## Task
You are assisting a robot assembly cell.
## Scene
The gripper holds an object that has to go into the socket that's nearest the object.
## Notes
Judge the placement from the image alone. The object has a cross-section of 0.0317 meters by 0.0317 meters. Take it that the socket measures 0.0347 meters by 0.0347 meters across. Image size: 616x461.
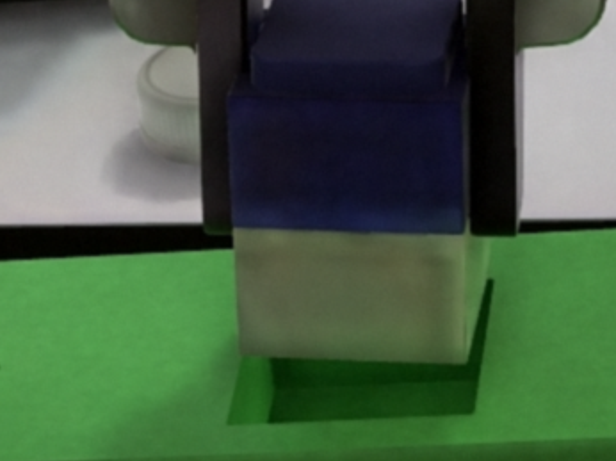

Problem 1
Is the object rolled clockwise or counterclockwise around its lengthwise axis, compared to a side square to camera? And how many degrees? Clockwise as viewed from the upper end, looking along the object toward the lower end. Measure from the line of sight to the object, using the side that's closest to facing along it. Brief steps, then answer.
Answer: Across its lower end, its midline runs from x=256, y=306 to x=479, y=313
Square to the camera, that would run from x=254, y=313 to x=480, y=306
So it's rolled about 8° clockwise
So: clockwise, 8 degrees
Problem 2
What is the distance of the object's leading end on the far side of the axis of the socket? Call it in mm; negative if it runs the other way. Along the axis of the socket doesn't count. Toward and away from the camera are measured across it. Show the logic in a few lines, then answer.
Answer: Lower end at x=367, y=309, socket at x=362, y=350
Gap along the axis ≈ 5.4 mm
Pushed straight in, it lands at x=372, y=342
Its miss has a component of 6.7 px farther from the camera
Scale that way ≈ 3.81 px/mm
Offset = 6.7 / 3.81 = 1.8 mm
So: 1.8
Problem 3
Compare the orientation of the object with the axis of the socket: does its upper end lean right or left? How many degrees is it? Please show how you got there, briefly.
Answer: Lower end at x=367, y=309
30 mm back along its center line: x=360, y=115
If it were straight, that would be at x=339, y=126
The difference has a component of 23.1 px right
At about 7.27 px/mm, that's 23.1 / 7.27 = 3.2 mm
Its upper end leans asin(3.2 / 30) = 6° that way, so its lower end points left
So: right, 6 degrees
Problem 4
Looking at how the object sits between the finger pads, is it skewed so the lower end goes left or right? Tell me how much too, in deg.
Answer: 0 degrees
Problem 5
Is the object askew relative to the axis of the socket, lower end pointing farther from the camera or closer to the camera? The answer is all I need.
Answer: closer
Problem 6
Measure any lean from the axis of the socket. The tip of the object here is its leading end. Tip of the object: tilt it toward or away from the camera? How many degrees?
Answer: Away, 5°
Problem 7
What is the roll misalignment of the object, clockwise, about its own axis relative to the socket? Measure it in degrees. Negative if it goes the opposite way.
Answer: 1
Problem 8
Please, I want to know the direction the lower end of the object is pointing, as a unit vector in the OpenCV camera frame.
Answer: [0.04, 0.91, 0.41]
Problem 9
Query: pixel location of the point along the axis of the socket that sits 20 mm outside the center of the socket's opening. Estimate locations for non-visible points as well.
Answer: x=344, y=230
